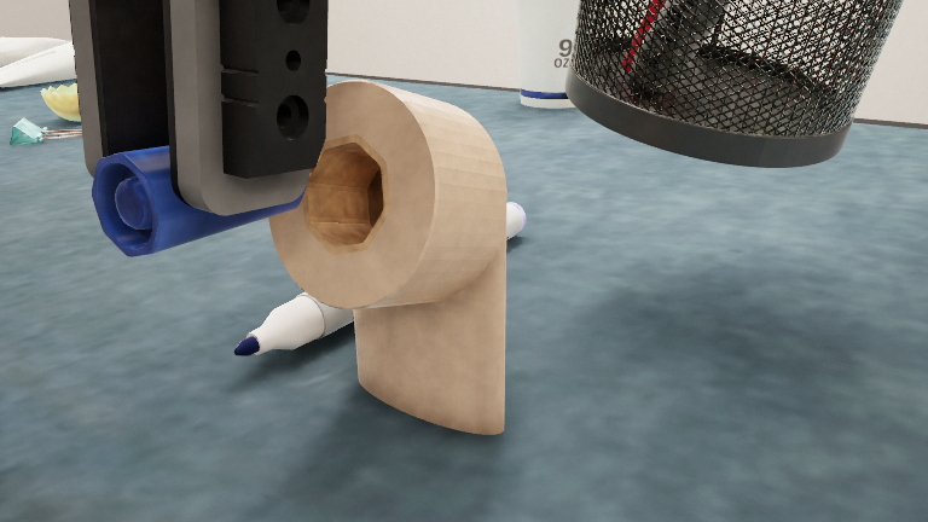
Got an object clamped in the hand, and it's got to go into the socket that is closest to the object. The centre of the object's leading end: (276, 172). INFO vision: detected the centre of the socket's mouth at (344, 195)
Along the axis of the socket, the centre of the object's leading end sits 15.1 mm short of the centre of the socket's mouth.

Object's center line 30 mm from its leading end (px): (130, 205)
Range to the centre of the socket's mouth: 14.8 cm
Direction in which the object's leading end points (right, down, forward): [0.53, -0.27, 0.80]
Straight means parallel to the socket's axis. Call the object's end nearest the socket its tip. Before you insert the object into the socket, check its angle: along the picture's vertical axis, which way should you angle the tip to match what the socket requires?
Down
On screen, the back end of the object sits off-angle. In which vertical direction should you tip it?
Up
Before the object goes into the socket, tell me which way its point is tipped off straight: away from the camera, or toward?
Away
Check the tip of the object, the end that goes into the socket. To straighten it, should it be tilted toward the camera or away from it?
Toward the camera
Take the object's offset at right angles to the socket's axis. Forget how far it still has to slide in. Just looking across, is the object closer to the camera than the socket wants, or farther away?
farther away
